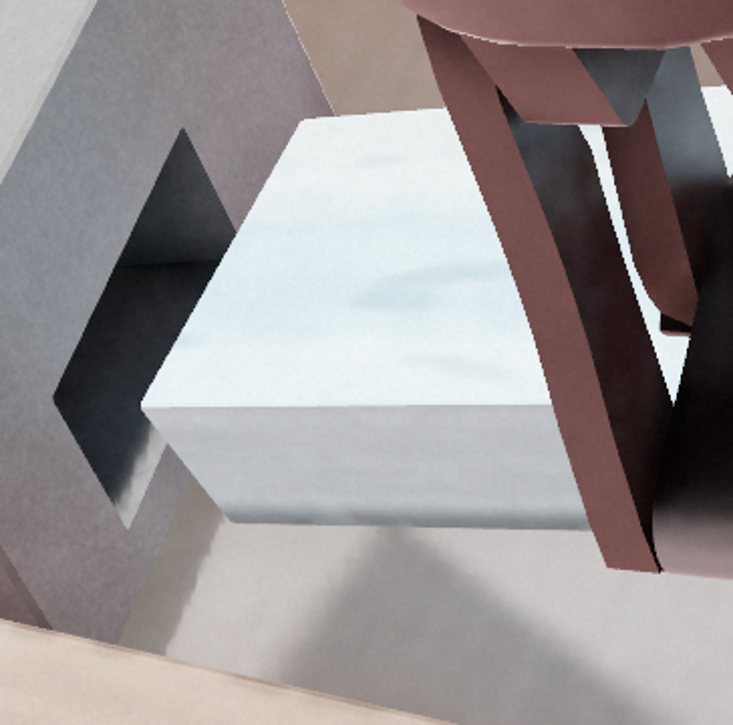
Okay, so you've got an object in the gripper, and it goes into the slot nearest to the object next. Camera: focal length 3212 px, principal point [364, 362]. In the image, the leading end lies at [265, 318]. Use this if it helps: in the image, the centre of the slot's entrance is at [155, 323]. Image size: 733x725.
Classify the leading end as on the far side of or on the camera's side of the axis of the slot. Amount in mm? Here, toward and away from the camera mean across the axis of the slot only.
camera's side, 0.5 mm
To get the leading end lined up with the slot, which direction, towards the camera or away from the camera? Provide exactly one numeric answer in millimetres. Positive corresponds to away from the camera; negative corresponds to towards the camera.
0.5
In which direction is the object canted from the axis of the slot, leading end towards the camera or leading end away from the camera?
away
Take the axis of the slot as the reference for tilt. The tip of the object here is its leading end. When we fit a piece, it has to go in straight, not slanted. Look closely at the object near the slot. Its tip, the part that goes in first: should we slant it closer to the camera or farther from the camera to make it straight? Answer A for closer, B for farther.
A
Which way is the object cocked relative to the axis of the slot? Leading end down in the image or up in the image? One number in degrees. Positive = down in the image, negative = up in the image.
-1
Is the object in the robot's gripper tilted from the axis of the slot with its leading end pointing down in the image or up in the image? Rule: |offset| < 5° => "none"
none
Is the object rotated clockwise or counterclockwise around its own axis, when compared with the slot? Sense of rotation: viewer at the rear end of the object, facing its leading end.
counterclockwise
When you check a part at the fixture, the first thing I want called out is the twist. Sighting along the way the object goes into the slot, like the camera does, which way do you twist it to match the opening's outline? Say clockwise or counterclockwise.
clockwise
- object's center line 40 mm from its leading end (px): [562, 309]
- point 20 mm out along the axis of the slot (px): [312, 314]
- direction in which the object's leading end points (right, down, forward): [-0.79, 0.01, 0.62]
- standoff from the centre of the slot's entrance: 14.4 mm
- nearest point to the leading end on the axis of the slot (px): [267, 317]
